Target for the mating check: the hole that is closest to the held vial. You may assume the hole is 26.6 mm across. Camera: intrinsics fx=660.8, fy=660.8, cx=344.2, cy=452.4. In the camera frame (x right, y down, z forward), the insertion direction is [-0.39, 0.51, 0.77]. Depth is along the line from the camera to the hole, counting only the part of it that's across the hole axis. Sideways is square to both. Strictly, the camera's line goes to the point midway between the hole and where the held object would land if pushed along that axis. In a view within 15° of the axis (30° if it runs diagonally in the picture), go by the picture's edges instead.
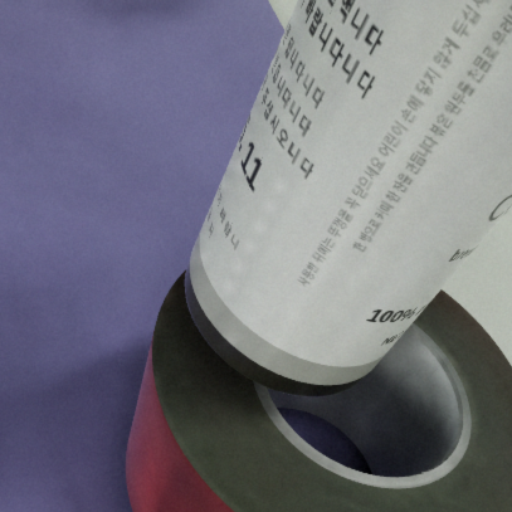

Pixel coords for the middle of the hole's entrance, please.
[367, 381]
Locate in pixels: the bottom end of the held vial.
[280, 318]
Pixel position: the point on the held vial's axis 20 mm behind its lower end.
[365, 182]
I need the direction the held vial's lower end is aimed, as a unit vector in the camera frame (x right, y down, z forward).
[-0.47, 0.49, 0.73]
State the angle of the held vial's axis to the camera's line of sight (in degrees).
49
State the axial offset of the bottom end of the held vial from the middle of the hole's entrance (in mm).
3.1
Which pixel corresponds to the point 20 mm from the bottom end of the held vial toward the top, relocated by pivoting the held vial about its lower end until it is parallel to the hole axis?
[349, 176]
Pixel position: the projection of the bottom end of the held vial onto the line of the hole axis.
[378, 366]
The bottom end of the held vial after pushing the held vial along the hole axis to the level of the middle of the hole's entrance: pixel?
[272, 335]
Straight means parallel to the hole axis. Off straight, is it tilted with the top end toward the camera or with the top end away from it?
Top away
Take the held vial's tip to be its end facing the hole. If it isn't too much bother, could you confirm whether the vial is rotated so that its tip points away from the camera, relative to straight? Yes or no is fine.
No
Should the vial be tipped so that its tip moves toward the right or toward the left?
Its tip should move toward the right.
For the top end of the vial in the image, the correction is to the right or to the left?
left
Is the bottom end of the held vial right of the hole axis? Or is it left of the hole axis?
left
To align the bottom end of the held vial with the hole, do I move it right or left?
right
